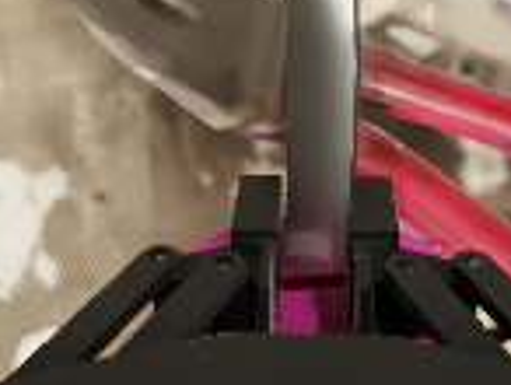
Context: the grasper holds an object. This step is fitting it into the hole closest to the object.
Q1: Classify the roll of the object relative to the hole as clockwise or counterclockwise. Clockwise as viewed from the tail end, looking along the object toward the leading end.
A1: Clockwise
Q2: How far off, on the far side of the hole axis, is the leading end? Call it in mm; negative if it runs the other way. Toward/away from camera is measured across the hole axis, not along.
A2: -4
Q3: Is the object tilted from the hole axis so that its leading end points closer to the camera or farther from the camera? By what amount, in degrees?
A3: Farther, 7.5 degrees
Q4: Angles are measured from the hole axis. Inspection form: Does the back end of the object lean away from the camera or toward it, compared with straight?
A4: The back end leans 7.5° toward the camera.
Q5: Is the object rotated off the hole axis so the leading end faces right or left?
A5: Right
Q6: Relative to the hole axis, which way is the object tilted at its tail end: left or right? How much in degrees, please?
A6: Left, 3.3 degrees
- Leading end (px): [316, 267]
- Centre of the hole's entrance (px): [315, 281]
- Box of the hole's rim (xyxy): [277, 273, 353, 290]
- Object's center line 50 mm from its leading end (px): [300, 13]
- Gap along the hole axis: 5 mm
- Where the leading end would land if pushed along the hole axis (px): [316, 292]
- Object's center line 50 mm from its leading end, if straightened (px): [318, 1]
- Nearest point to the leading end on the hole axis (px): [316, 256]
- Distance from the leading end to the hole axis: 4 mm
